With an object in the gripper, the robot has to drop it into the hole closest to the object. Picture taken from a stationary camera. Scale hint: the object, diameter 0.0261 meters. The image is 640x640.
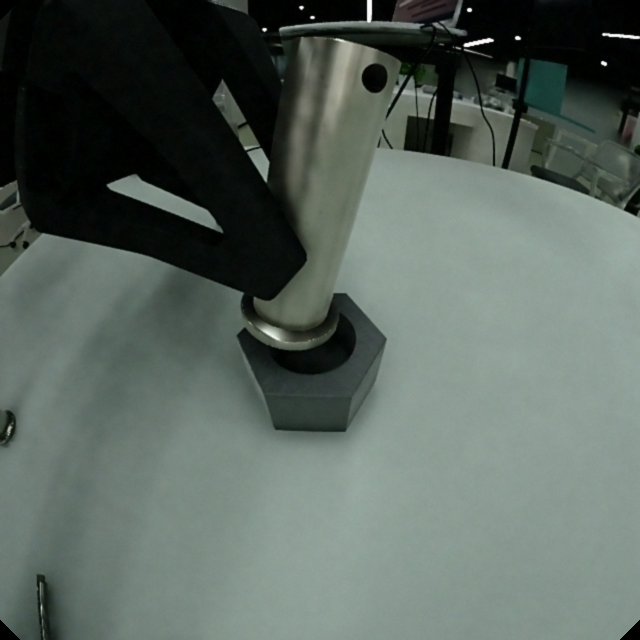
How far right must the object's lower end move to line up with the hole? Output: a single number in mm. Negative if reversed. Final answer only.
6
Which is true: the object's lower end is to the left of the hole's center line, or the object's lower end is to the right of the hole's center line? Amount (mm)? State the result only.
6 mm left
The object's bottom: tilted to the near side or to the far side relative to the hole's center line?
Near side
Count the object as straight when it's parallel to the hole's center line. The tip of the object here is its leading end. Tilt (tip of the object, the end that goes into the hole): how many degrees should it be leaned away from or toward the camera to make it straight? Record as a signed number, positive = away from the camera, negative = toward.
2°
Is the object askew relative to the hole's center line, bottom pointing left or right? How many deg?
12° left
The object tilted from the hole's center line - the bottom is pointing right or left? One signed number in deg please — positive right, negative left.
-12
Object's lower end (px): [289, 313]
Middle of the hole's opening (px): [310, 336]
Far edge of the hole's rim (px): [307, 304]
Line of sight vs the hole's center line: 40°
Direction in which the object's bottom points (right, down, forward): [-0.20, 0.71, 0.67]
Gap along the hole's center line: 10 mm
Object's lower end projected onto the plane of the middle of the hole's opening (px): [291, 338]
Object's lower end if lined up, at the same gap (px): [309, 311]
